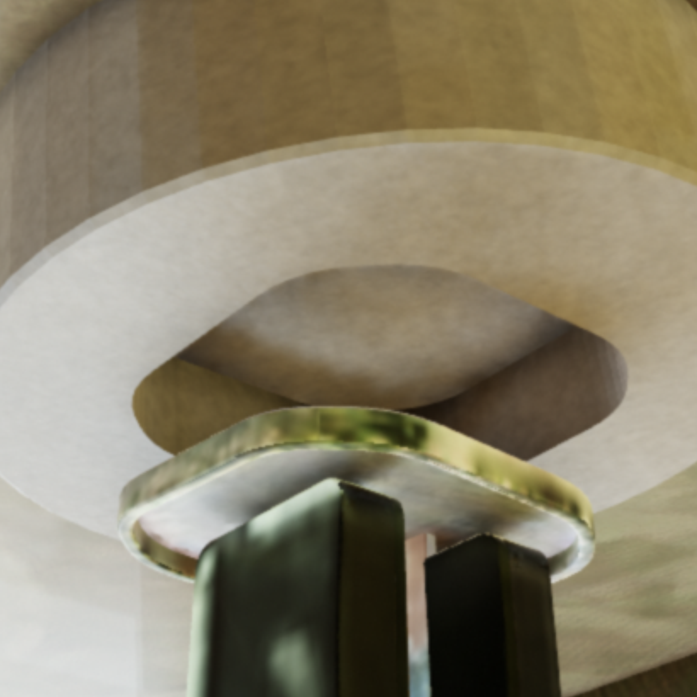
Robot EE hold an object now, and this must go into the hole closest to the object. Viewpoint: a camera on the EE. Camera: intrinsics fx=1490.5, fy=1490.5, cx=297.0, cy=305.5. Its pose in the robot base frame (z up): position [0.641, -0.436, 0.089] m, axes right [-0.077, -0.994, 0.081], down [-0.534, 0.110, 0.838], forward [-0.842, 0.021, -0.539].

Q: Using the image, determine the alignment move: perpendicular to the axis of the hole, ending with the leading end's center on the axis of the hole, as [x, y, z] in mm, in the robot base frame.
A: [4.0, -3.5, 0.0]
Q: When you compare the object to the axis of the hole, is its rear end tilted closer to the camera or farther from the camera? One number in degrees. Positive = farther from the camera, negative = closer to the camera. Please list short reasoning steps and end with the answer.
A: Leading end at (357, 511)
10 mm back along its center line: (358, 615)
If it were straight, that would be at (369, 614)
The difference has a component of 0.7 px farther from the camera
At about 4.09 px/mm, that's 0.7 / 4.09 = 0.2 mm
Its rear end leans asin(0.2 / 10) = 1° that way, so its leading end points closer to the camera
Final answer: +1
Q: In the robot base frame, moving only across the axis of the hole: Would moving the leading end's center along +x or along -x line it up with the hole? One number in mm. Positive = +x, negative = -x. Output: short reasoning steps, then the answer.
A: Move right ≈ 3.6 mm, along [0.02, -1.00, 0.00]
Move farther from the camera ≈ -3.9 mm, along [-1.00, -0.02, 0.00]
x: 3.6 × 0.02 + -3.9 × -1.0 = 4.0 mm
Final answer: +4.0
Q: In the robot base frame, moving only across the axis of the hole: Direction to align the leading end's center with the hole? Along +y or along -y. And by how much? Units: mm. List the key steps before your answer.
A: Move right ≈ 3.6 mm, along [0.02, -1.00, 0.00]
Move farther from the camera ≈ -3.9 mm, along [-1.00, -0.02, 0.00]
y: 3.6 × -1.0 + -3.9 × -0.02 = -3.5 mm
Final answer: 3.5 mm -y
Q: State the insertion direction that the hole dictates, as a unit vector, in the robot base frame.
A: [0.00, 0.00, -1.00]
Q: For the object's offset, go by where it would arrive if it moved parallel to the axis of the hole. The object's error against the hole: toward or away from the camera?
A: Away
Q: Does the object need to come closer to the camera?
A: Yes.
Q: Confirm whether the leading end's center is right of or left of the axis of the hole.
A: Left
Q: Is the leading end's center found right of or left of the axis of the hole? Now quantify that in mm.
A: 3.6 mm left
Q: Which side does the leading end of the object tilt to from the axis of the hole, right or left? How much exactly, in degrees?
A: 6 degrees right
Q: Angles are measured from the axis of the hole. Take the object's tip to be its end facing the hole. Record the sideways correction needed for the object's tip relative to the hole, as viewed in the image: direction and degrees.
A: Left, 6°
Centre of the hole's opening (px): (383, 401)
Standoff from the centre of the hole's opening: 8.9 mm
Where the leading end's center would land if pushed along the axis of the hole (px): (348, 425)
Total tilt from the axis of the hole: 6 degrees
